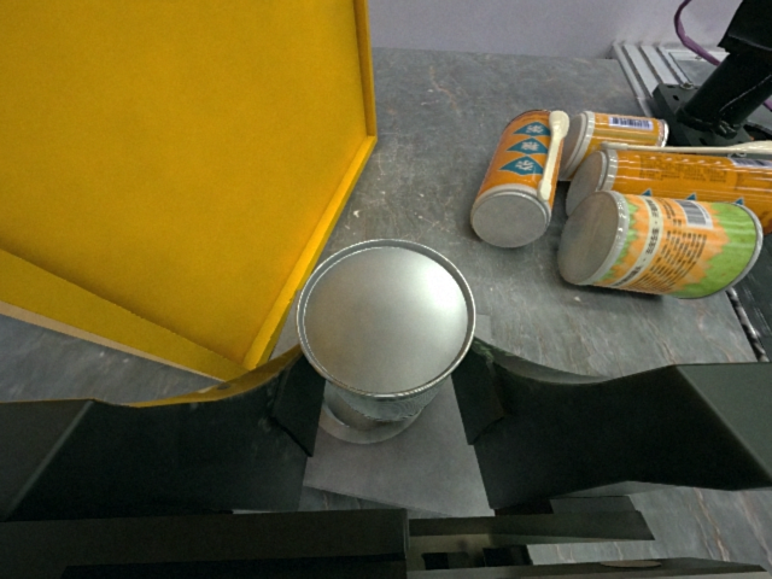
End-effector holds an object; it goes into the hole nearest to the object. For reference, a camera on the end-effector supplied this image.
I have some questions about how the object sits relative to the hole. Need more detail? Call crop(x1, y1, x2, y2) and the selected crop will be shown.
crop(260, 260, 570, 570)
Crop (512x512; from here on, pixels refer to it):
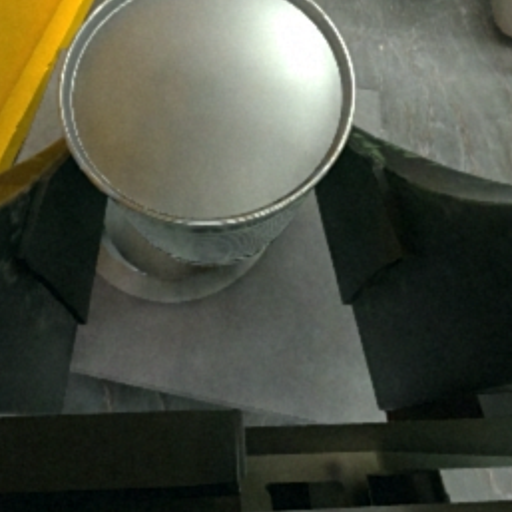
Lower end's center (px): [210, 162]
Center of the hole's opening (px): [175, 176]
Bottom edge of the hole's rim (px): [171, 278]
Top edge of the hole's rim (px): [178, 94]
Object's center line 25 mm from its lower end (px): [209, 135]

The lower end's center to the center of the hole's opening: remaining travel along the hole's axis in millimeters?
Unclear at this size: probably 15 to 34 mm. A closer look would settle it.
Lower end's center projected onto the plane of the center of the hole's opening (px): [211, 175]

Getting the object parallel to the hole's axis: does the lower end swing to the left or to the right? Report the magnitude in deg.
0.6° right

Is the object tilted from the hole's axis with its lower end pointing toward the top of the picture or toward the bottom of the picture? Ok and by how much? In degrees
2.5° down

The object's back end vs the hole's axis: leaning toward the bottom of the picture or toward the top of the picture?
Up

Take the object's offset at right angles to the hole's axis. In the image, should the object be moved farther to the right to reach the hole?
No

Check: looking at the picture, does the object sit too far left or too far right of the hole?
Too far right
